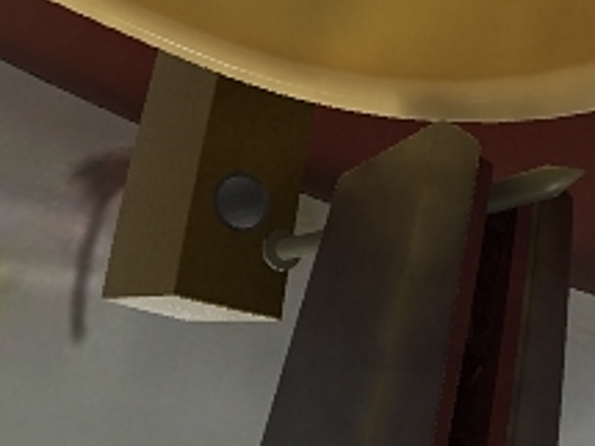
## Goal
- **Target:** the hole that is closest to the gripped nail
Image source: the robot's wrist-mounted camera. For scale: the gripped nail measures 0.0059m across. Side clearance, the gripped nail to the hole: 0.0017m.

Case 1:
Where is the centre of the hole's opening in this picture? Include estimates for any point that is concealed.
(241, 202)
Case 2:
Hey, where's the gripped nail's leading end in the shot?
(280, 250)
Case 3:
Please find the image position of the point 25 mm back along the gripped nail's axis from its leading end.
(372, 228)
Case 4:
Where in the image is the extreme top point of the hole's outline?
(234, 176)
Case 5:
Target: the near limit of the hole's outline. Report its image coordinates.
(218, 207)
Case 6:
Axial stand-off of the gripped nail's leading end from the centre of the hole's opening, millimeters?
26.2 mm
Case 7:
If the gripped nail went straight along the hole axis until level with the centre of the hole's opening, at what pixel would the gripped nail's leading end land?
(214, 261)
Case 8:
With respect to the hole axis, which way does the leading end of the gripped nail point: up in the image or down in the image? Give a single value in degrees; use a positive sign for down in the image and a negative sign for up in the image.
1
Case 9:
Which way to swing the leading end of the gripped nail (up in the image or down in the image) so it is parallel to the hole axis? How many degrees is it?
1° up
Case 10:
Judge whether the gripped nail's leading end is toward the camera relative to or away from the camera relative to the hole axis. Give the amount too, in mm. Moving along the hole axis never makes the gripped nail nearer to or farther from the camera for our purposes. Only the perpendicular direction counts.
8.1 mm toward
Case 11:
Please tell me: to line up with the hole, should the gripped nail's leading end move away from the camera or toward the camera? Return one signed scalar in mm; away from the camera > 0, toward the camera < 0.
8.1
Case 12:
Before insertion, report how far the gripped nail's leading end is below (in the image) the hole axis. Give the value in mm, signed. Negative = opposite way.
9.0
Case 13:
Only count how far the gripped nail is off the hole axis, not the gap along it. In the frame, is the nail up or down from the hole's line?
It's down from the line in the frame.
